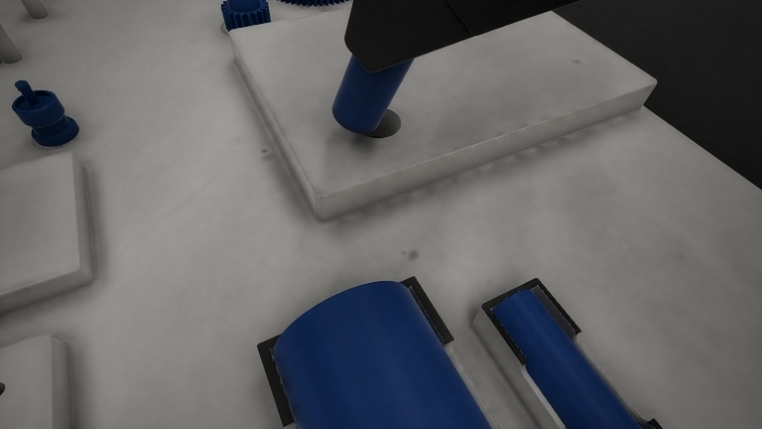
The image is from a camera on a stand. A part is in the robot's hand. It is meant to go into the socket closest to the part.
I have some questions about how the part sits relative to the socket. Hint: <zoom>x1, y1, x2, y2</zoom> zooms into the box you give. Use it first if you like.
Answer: <zoom>270, 40, 440, 210</zoom>
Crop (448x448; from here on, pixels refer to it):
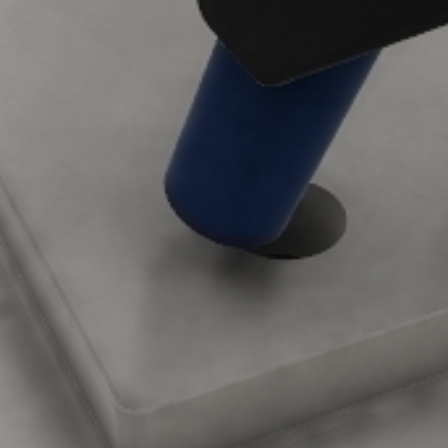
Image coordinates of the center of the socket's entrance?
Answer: (283, 216)
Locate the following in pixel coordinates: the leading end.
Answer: (225, 200)
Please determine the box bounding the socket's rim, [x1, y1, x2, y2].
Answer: [220, 177, 346, 258]
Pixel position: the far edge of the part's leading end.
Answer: (229, 155)
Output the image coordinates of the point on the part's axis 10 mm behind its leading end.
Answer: (253, 141)
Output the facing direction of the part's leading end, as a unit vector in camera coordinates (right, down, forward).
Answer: [-0.37, 0.49, 0.79]
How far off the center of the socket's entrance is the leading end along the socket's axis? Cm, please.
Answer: 0.73 cm
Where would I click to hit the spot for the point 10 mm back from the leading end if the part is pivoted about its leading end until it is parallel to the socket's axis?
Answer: (225, 130)
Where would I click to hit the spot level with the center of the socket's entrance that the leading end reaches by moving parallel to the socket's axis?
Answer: (225, 246)
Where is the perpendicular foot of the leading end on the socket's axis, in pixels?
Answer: (285, 170)
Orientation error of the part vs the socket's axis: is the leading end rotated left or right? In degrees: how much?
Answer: 19° left
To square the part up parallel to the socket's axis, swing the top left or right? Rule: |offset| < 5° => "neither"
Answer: Left
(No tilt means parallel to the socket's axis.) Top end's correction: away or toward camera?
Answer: away
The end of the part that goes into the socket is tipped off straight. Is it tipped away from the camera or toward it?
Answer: away
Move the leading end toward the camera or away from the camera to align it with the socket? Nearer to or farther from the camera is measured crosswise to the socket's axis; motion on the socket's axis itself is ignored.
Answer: Away
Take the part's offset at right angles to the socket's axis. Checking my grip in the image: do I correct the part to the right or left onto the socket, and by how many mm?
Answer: Right, 7.4 mm
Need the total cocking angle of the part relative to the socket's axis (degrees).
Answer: 20
